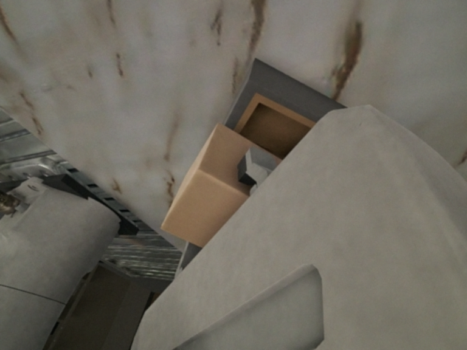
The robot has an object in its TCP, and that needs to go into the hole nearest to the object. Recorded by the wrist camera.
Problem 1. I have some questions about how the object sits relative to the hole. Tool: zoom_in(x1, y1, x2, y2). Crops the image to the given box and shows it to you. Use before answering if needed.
zoom_in(100, 0, 350, 250)
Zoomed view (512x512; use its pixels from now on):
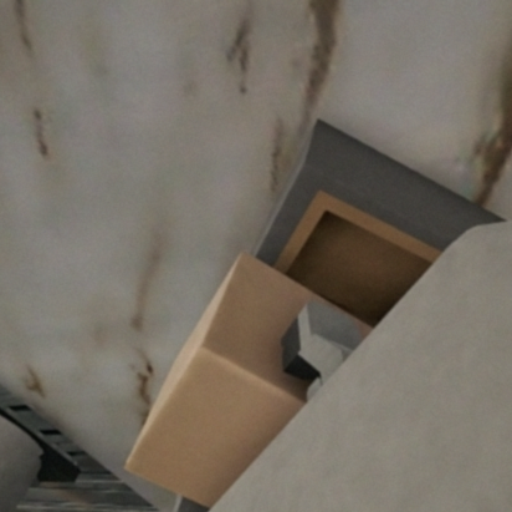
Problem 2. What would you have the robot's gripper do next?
Swing the object's back end 3° left and 14° to the far side, pivoting on its leading end. Roll it 5° counterclockwise, as seen from its back end. Move the object 29.6 mm right and 6.1 mm to the near side. Then slide it straight in.
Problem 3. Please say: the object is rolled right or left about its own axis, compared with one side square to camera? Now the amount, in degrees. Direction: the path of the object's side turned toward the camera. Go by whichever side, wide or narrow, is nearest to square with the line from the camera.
20° right
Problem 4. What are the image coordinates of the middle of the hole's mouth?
(355, 297)
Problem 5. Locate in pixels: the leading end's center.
(272, 347)
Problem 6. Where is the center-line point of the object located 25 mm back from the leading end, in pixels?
(263, 387)
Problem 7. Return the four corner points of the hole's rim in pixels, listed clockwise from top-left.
(325, 208), (468, 280), (378, 363), (261, 311)
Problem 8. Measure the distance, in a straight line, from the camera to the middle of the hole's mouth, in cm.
21.0 cm
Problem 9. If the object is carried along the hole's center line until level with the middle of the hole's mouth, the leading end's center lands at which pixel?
(285, 294)
